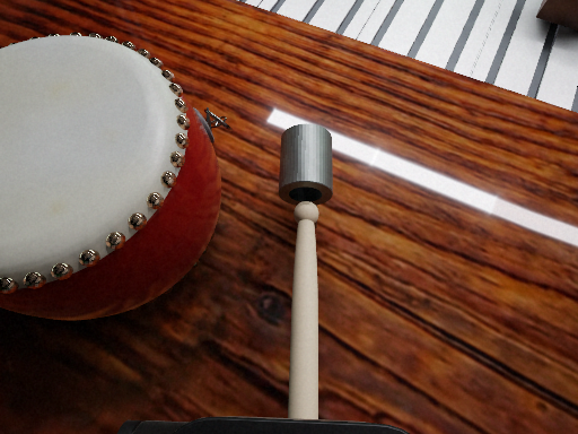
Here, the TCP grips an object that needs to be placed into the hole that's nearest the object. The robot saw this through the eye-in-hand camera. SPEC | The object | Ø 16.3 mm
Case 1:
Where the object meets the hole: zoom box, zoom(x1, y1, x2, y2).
zoom(240, 150, 380, 290)
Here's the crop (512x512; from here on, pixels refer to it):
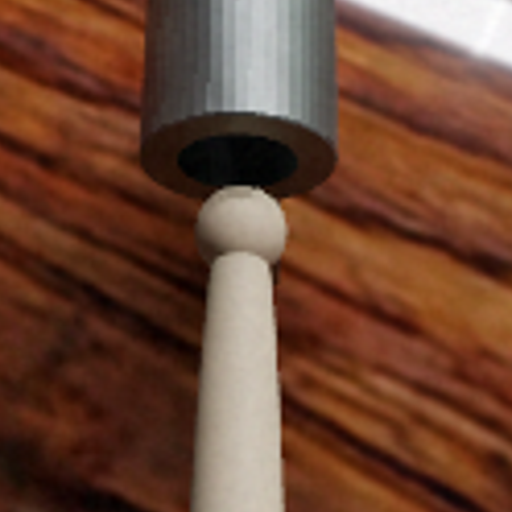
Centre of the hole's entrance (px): (237, 162)
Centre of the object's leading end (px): (241, 192)
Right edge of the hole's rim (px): (299, 163)
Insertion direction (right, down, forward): [0.04, -0.92, 0.39]
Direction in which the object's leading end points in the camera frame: [0.04, -0.88, 0.47]
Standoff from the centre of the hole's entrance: 4.7 mm
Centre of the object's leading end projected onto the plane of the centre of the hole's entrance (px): (241, 168)
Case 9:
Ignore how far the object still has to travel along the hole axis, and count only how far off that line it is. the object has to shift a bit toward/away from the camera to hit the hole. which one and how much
toward, 2.5 mm
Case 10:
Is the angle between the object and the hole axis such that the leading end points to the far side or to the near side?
Far side
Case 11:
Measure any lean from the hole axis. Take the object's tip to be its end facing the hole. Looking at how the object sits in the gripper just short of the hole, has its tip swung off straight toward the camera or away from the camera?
Its tip has swung 4.9° away from the camera.
